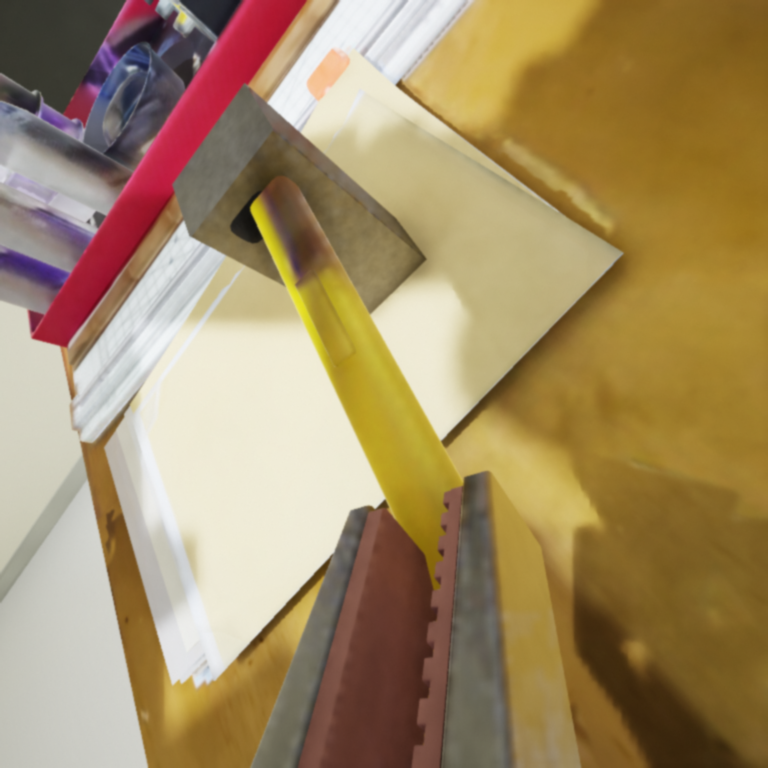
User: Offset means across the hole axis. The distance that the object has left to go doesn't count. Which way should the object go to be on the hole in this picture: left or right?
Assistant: left
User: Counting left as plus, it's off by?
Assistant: -7 mm
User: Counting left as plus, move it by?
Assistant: 7 mm
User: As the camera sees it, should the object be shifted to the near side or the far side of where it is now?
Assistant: the far side
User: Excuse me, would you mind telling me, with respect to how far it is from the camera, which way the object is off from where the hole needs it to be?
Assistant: Too near the camera
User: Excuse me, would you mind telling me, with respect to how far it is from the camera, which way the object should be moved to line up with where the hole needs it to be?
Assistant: Farther from the camera
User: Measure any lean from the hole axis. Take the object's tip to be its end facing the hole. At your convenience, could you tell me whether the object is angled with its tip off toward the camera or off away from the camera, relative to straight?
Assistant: Toward
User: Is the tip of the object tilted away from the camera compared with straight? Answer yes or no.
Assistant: no
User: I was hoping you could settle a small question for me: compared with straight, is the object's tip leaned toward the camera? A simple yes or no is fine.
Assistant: Yes
